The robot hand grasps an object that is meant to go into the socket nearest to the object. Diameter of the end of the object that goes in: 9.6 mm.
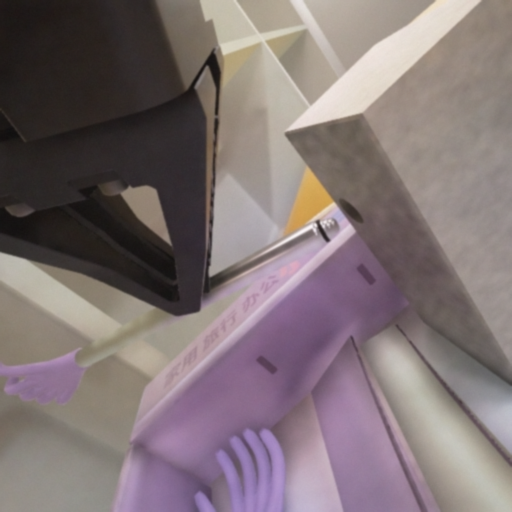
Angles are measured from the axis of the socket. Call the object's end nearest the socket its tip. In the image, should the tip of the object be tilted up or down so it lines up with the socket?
up
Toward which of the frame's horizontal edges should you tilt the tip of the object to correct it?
Toward the top edge
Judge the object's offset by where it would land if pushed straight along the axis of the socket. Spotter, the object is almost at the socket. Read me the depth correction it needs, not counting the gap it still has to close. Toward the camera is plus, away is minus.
+2.1 mm
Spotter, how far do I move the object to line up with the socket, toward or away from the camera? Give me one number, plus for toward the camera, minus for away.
+2.1 mm
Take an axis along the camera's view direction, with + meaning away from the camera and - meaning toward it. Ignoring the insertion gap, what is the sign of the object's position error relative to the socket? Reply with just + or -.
+
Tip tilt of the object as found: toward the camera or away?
As found, the tip is tilted 15° toward the camera.
